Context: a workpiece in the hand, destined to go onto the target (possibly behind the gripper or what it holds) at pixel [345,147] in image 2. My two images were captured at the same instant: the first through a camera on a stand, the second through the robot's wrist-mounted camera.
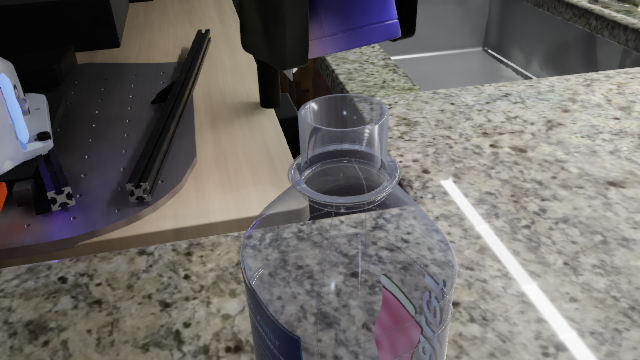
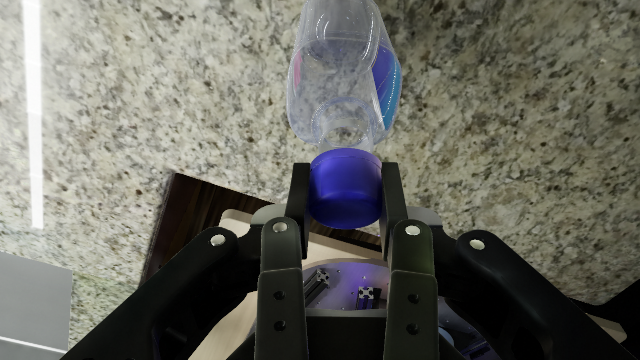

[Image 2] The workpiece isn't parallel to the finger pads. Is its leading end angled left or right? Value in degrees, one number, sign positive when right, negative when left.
0

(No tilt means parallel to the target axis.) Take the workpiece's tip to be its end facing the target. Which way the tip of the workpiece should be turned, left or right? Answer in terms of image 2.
It should be turned to the left.

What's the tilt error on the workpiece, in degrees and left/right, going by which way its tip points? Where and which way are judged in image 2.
2° right

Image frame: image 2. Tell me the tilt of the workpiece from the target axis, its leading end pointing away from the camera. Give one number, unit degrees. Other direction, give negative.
-20

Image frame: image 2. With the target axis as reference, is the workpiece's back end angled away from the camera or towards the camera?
Away
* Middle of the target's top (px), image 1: x=343, y=111
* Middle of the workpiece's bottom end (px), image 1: x=343, y=49
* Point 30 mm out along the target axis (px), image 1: x=341, y=1
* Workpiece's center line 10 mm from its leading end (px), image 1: x=334, y=10
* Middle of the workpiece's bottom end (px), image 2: x=345, y=169
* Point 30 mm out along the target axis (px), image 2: x=347, y=187
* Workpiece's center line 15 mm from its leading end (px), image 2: x=346, y=200
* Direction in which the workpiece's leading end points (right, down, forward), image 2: [0.03, -0.84, 0.54]
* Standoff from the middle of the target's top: 17.4 mm
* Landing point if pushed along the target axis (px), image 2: x=345, y=147
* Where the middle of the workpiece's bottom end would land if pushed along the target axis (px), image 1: x=343, y=110

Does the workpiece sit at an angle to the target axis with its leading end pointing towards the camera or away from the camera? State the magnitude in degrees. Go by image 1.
17 degrees towards

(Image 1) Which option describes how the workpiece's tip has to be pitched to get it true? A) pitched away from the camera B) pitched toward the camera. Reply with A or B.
A
